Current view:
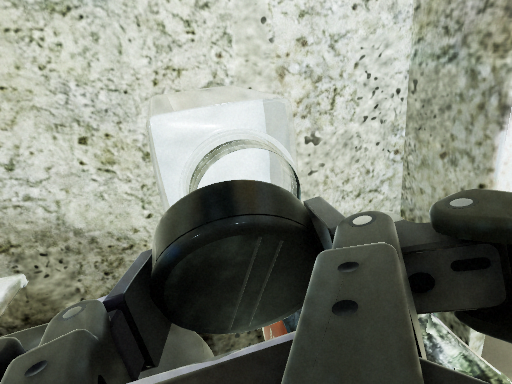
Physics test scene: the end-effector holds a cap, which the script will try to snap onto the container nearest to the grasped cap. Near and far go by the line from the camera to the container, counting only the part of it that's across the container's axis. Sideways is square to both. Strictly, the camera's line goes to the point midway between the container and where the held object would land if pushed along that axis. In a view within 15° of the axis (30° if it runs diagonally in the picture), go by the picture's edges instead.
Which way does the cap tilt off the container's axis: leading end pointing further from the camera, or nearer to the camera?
Nearer
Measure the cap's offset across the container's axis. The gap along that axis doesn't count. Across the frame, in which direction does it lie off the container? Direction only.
left
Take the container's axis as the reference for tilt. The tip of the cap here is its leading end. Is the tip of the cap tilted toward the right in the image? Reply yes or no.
yes
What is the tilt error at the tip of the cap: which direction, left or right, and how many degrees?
Right, 12.2°
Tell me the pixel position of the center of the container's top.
x=250, y=202
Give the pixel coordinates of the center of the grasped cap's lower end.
x=234, y=241
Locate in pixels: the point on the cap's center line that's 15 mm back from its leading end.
x=240, y=276
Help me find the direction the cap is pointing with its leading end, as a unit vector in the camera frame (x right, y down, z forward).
[-0.18, -0.62, 0.76]
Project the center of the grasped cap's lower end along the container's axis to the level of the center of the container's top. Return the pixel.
x=222, y=215
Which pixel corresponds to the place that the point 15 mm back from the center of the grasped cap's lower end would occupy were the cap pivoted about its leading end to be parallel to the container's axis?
x=245, y=264
